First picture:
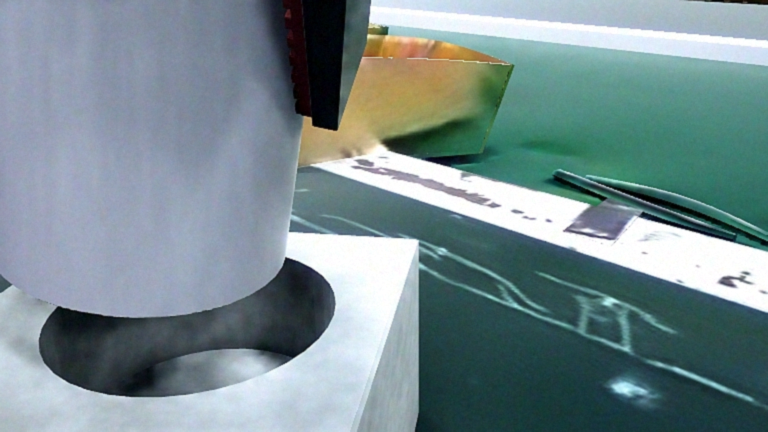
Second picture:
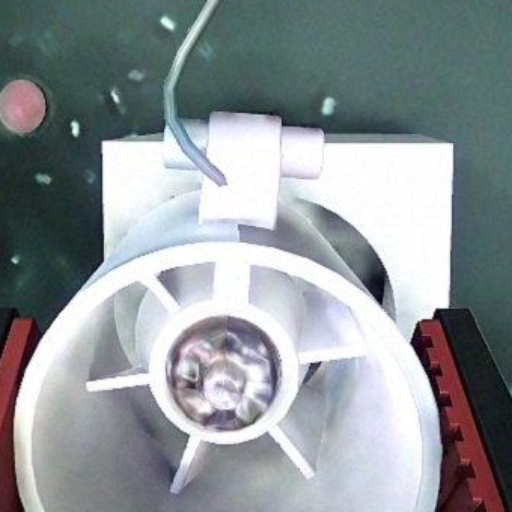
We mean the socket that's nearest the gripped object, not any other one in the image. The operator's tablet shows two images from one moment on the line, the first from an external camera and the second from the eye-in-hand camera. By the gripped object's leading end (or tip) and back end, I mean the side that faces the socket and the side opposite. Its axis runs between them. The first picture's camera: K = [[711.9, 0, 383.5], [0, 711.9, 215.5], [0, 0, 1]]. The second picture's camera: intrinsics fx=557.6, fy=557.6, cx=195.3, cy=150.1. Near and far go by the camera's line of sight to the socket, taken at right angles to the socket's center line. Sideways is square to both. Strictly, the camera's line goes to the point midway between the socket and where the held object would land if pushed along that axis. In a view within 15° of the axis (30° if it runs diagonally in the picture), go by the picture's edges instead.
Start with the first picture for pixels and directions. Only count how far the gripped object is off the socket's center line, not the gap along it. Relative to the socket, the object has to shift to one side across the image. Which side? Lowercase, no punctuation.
right
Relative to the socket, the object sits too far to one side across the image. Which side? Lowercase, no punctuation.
left
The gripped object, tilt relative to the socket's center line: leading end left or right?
left
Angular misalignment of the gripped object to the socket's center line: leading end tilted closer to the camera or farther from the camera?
farther
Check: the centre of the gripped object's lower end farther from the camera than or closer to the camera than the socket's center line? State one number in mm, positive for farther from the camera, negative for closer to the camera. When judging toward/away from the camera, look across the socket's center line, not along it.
+8.4
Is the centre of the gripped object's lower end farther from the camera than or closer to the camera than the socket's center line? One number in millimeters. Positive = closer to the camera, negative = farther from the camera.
-8.4
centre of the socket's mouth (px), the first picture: (193, 310)
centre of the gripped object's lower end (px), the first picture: (147, 242)
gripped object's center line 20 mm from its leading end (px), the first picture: (150, 149)
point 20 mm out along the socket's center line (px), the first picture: (181, 218)
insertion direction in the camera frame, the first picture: [0.02, 0.92, 0.38]
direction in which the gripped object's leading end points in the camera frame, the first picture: [-0.16, 0.90, 0.40]
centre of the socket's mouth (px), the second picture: (273, 309)
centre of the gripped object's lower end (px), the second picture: (224, 307)
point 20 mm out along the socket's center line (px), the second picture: (264, 341)
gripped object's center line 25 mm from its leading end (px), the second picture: (223, 355)
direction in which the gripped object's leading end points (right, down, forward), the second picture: [0.05, -0.07, 1.00]
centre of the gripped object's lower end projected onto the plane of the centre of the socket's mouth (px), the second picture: (233, 290)
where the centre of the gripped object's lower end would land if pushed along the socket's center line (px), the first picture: (156, 297)
